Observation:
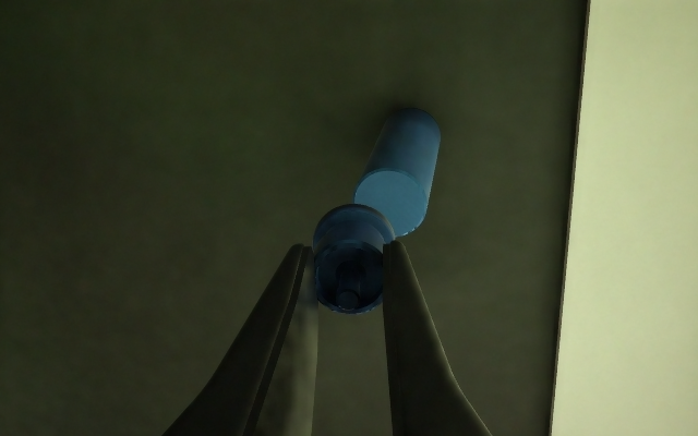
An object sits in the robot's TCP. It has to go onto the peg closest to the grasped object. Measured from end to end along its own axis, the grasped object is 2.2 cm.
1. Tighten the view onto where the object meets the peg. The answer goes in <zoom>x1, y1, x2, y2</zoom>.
<zoom>280, 80, 560, 360</zoom>
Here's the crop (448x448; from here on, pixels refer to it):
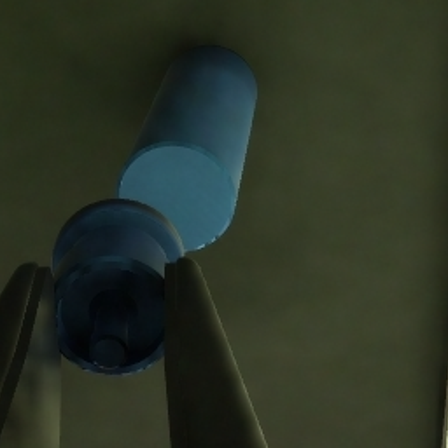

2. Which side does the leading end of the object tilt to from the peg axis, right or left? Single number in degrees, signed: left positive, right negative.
+6

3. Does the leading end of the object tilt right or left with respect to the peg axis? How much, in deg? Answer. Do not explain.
left, 6°

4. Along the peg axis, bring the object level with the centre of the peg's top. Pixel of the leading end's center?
x=153, y=167

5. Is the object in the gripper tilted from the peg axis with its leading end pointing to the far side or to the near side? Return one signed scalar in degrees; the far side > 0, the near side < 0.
+4

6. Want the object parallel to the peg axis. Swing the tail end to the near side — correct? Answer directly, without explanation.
no

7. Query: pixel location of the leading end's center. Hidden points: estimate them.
x=118, y=257

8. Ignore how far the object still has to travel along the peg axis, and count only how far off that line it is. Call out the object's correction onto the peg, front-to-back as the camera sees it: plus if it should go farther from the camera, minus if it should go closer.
+3.3 mm

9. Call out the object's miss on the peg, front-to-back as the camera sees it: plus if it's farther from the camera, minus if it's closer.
-3.3 mm

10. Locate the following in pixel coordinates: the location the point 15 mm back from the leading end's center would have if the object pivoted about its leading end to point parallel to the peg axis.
x=93, y=322

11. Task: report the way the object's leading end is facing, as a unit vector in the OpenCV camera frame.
[0.05, -0.37, 0.93]

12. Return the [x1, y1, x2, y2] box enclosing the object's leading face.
[53, 196, 184, 316]

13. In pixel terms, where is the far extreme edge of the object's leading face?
x=99, y=313

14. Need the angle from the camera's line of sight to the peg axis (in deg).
23°

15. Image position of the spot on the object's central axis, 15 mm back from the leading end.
x=112, y=319
